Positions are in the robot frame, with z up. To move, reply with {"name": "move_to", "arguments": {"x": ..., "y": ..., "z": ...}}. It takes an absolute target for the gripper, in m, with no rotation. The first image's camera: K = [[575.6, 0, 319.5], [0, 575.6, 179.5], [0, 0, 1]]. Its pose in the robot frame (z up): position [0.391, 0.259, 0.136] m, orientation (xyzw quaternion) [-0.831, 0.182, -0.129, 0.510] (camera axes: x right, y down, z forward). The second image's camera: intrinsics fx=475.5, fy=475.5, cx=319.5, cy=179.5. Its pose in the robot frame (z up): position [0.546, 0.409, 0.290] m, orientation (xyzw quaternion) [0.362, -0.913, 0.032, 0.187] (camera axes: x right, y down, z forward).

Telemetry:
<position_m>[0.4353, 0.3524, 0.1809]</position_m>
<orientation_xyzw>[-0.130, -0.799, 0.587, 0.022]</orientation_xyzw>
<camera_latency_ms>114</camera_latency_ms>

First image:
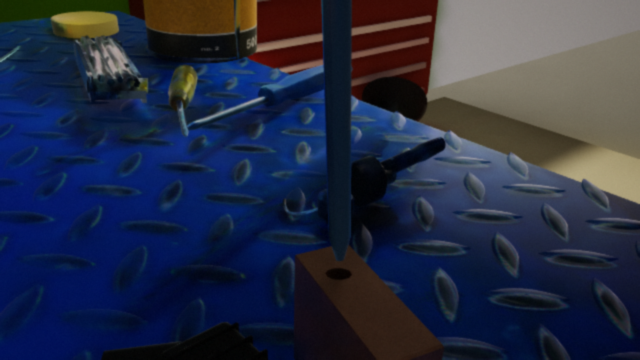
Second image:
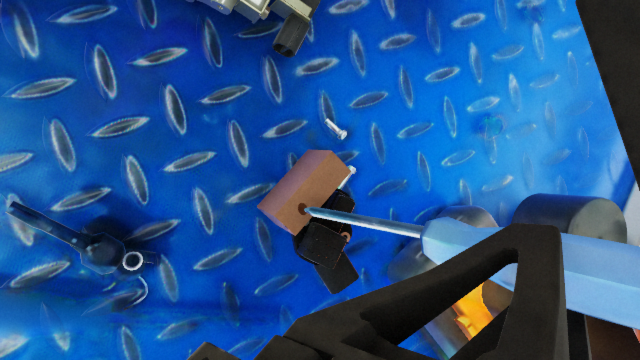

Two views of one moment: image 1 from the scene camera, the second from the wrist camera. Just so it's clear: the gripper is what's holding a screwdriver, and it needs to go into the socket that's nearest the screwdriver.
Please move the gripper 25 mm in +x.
{"name": "move_to", "arguments": {"x": 0.4603, "y": 0.3524, "z": 0.1809}}

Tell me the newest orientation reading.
[-0.130, -0.799, 0.587, 0.022]

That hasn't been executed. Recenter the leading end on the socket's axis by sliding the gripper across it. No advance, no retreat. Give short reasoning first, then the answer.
Now at [0.4353, 0.3524, 0.1809]
Move by [-0.0002, 0.0001, 0.0000]
x: 0.4353 - 0.0002 = 0.4351
y: 0.3524 + 0.0001 = 0.3525
z: 0.1809 + 0.0000 = 0.1809
So: {"name": "move_to", "arguments": {"x": 0.4351, "y": 0.3525, "z": 0.1809}}
